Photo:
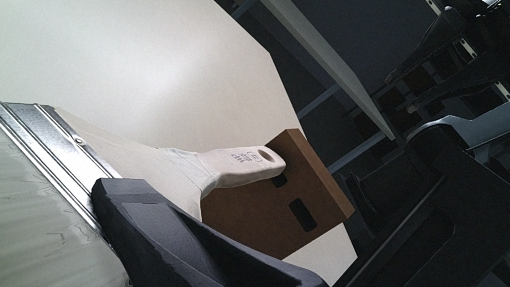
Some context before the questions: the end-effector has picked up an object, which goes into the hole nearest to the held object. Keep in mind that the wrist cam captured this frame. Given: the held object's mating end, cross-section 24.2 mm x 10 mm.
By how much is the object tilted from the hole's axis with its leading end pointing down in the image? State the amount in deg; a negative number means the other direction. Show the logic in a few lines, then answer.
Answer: Leading end at x=274, y=159
50 mm back along its center line: x=246, y=165
If it were straight, that would be at x=246, y=166
The difference has a component of 1.5 px up in the image
At about 1.61 px/mm, that's 1.5 / 1.61 = 0.9 mm
Its tail end leans asin(0.9 / 50) = 1° that way, so its leading end points down in the image
=> 1

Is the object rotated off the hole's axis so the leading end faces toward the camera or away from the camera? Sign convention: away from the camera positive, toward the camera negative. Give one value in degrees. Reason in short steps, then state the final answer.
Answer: Leading end at x=274, y=159
50 mm back along its center line: x=246, y=165
If it were straight, that would be at x=246, y=166
The difference has a component of 0.4 px toward the camera
At about 1.46 px/mm, that's 0.4 / 1.46 = 0.3 mm
Its tail end leans asin(0.3 / 50) = 0° that way
=> 0

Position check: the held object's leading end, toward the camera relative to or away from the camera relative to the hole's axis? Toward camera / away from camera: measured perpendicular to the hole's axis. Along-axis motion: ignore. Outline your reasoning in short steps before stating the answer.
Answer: Leading end at x=274, y=159, hole at x=273, y=171
Gap along the axis ≈ 5.2 mm
Pushed straight in, it lands at x=276, y=158
Its miss has a component of 6.8 px toward the camera
Scale that way ≈ 1.25 px/mm
Offset = 6.8 / 1.25 = 5.4 mm
=> Toward

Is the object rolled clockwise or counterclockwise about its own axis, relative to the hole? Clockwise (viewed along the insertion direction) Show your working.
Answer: Across its leading end, its midline runs from x=268, y=154 to x=280, y=164
Matched to the hole, that would run from x=269, y=152 to x=279, y=166
So it's rolled about 17° counterclockwise
=> Counterclockwise

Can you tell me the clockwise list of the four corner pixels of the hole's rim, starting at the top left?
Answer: x=258, y=161, x=269, y=153, x=288, y=181, x=277, y=189

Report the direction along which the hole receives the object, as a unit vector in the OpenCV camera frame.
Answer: [0.40, -0.05, 0.92]

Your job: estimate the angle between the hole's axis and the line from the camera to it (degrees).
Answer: 22°
